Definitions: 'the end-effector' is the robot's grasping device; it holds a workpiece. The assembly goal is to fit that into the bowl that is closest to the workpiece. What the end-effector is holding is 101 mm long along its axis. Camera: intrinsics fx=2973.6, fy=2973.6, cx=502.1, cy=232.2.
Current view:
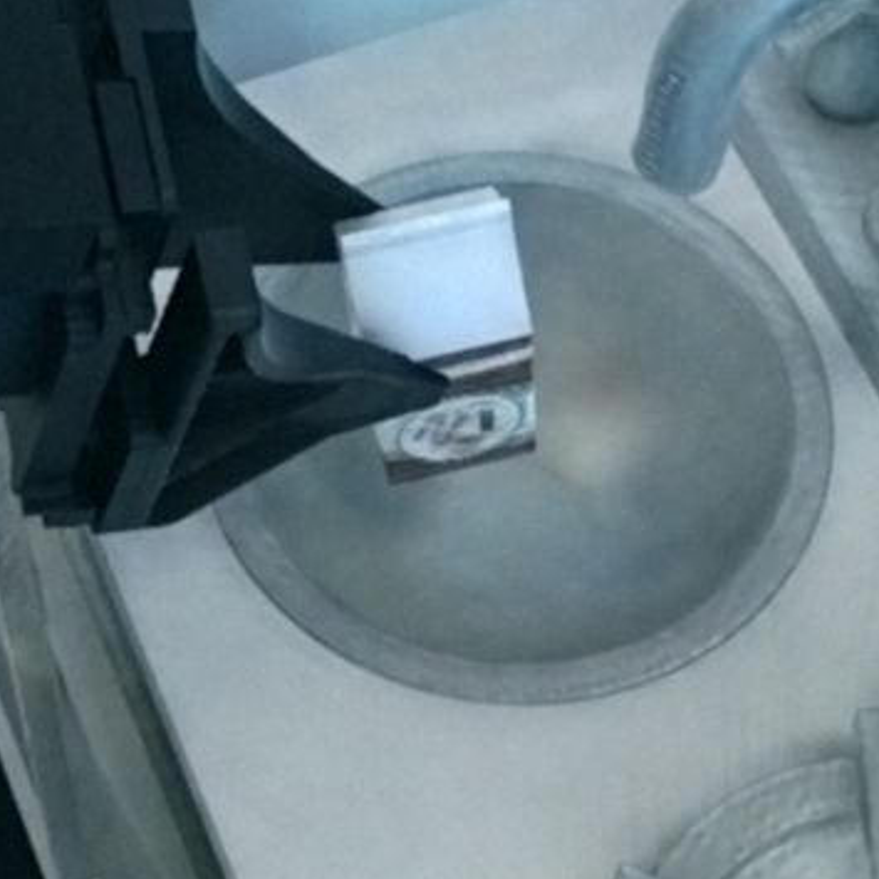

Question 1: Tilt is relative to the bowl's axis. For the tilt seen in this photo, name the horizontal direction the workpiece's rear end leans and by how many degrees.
Left, 3°
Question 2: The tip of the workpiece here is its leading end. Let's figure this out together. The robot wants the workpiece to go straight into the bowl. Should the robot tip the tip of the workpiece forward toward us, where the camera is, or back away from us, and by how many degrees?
Forward toward us, 9 degrees.
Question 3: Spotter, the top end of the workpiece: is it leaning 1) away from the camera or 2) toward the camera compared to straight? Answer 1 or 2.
2
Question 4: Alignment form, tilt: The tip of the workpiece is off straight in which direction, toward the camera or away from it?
The tip is off straight by 9° away from the camera.
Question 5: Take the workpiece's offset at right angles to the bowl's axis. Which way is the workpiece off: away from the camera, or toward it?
toward
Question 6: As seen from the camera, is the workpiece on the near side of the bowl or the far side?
near
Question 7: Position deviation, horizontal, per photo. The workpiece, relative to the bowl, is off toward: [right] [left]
Left
